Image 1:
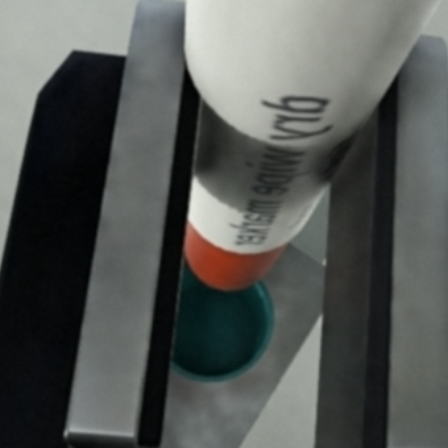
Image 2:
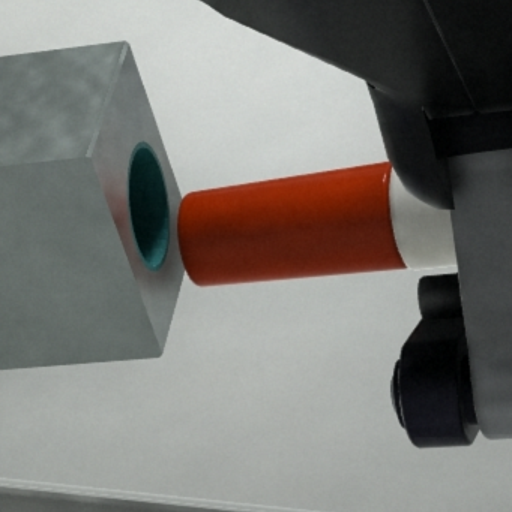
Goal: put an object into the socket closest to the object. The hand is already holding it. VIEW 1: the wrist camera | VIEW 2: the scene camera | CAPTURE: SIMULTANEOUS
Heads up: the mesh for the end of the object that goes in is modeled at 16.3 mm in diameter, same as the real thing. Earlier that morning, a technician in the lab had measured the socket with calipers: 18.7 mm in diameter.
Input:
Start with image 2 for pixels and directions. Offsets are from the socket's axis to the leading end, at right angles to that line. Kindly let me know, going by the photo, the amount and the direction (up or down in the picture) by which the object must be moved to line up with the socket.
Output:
Up, 6 mm

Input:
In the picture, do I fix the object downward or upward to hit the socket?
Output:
Fix it upward in the picture.

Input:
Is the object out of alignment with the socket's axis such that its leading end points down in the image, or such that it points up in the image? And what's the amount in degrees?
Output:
Down, 1 degree

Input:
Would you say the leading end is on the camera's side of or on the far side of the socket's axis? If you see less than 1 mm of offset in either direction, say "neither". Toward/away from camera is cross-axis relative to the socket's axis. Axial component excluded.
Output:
Far side

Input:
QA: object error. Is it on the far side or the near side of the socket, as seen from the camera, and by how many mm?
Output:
Far side, 10 mm

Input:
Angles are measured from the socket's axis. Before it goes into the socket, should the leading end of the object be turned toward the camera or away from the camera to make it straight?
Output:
toward

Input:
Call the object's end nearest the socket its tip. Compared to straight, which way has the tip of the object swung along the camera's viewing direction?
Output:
Away from the camera
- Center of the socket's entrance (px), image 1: [212, 317]
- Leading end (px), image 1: [231, 244]
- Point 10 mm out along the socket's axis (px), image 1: [216, 305]
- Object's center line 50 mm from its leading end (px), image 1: [259, 151]
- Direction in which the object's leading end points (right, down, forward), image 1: [-0.17, 0.39, 0.90]
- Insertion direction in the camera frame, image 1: [-0.18, 0.43, 0.88]
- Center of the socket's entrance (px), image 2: [149, 206]
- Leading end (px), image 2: [192, 240]
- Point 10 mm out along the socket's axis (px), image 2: [209, 200]
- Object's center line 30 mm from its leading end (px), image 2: [373, 218]
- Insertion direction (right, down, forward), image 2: [-0.94, 0.10, 0.32]
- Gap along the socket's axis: 3 mm
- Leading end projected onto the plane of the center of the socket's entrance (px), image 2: [172, 241]
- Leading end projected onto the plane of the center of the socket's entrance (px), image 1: [229, 249]
